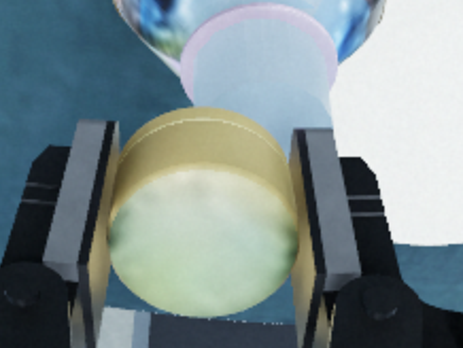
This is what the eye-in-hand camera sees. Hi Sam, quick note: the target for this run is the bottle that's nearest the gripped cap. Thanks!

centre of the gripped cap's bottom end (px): (202, 182)
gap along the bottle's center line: 13.2 mm
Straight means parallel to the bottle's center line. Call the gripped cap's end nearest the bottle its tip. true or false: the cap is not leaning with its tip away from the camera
false
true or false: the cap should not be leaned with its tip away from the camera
true
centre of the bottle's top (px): (264, 133)
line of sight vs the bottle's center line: 43°
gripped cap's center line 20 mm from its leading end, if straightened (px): (201, 267)
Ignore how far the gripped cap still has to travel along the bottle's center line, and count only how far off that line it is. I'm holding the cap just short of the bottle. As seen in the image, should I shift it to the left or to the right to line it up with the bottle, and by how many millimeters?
To the right, 11.9 mm
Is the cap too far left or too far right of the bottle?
left
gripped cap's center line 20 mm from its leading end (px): (201, 245)
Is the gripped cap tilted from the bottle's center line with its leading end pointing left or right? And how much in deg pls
left, 1°
